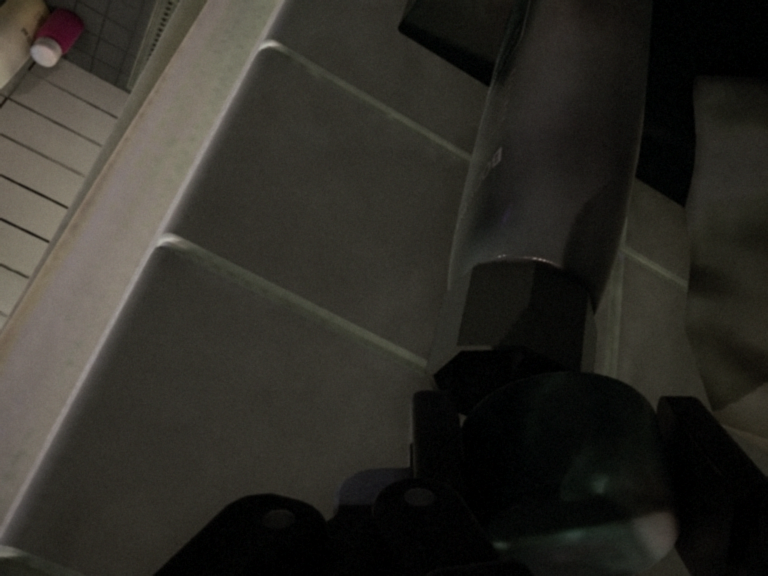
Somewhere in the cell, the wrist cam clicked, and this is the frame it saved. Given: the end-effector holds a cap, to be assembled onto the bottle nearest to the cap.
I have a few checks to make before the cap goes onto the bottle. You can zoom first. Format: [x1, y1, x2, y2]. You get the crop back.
[290, 106, 760, 576]
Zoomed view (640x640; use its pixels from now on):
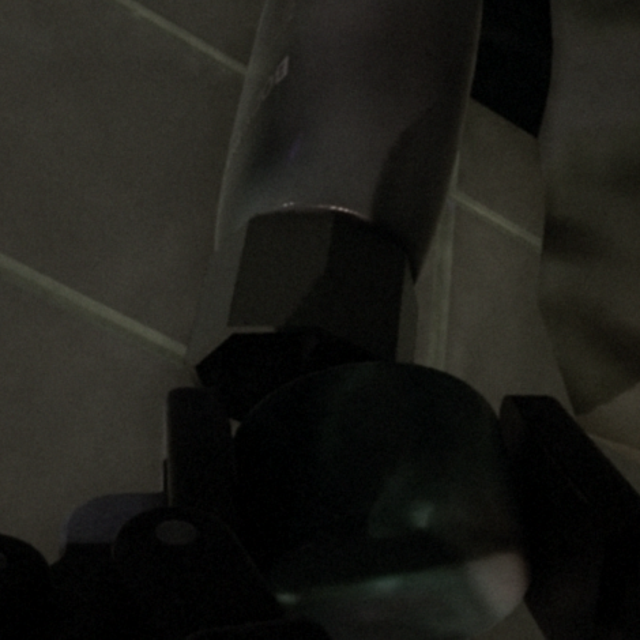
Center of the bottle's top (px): (296, 390)
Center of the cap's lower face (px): (361, 438)
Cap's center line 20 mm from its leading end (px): (382, 574)
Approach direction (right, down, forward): [0.22, -0.76, 0.61]
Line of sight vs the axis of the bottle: 57°
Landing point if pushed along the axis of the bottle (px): (365, 403)
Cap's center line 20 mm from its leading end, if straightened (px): (345, 576)
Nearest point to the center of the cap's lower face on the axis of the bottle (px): (290, 424)

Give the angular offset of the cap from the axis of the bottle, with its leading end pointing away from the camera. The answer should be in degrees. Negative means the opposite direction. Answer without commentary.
+4

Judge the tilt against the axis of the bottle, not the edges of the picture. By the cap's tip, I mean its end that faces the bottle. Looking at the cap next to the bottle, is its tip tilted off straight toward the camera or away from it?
Its tip is tilted off away from the camera.

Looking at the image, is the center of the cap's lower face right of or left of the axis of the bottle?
Right

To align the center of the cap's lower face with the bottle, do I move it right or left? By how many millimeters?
Left, 9.5 mm

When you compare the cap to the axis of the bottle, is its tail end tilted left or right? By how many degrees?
Right, 13°

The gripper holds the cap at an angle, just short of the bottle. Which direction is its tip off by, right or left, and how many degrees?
Left, 13 degrees

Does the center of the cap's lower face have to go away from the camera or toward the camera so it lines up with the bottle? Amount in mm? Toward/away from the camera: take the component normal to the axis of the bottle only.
Toward, 0.6 mm
